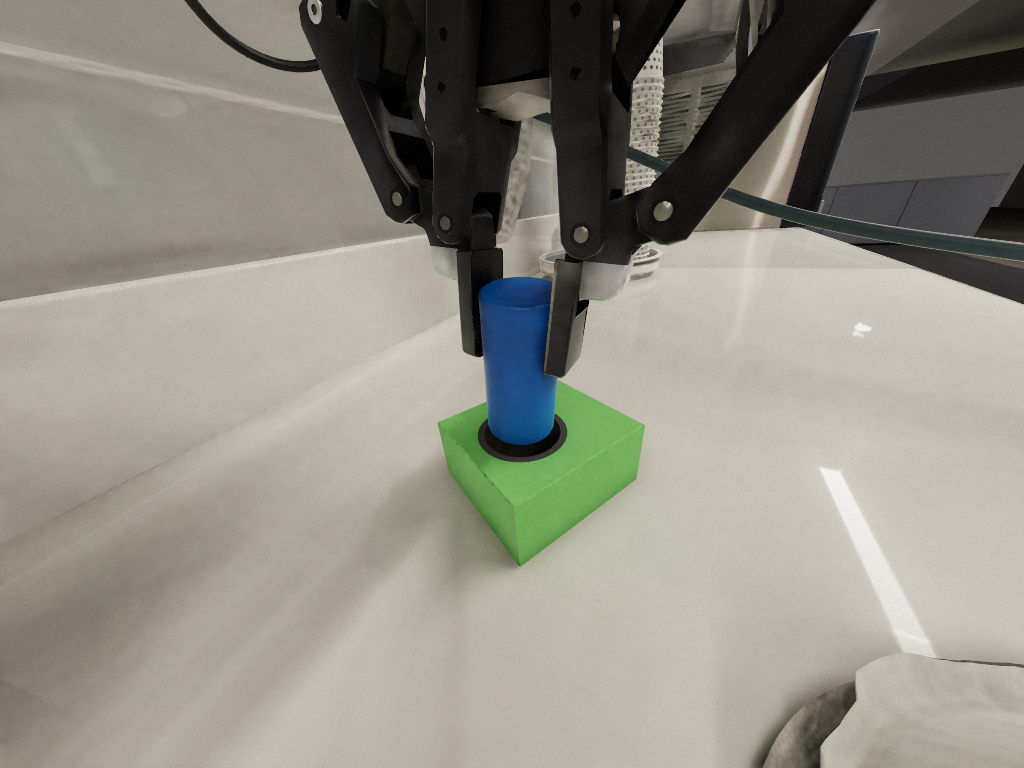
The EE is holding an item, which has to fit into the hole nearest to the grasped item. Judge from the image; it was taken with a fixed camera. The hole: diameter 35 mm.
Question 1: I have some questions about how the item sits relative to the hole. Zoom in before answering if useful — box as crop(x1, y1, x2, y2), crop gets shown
crop(360, 220, 670, 530)
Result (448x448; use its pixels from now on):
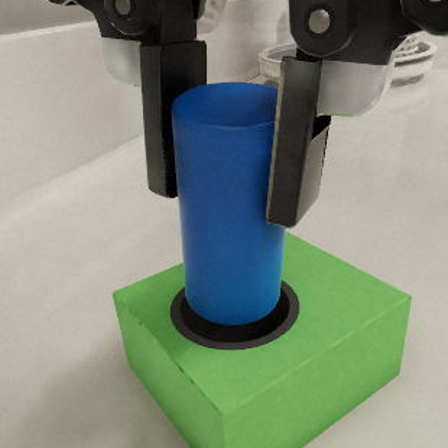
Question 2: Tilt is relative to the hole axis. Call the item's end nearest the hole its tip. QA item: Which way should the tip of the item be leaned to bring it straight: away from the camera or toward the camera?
The tip should be leaned 8° toward the camera.
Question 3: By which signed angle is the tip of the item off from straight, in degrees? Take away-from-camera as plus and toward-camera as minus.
+8°
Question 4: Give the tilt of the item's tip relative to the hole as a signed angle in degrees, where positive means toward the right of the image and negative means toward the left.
-3°
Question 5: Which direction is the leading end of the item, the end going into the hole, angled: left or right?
left
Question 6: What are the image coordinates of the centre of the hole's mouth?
(234, 304)
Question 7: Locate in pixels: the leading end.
(232, 291)
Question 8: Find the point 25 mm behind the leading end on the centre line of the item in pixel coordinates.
(233, 226)
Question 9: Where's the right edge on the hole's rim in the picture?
(289, 300)
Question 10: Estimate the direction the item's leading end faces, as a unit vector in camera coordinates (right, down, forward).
[0.01, 0.80, 0.60]
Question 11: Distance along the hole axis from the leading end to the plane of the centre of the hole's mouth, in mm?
5 mm
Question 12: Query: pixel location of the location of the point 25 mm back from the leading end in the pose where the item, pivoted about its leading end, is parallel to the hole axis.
(227, 220)
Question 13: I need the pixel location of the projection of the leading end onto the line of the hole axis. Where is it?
(233, 291)
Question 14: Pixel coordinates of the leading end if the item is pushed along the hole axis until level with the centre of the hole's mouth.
(233, 304)
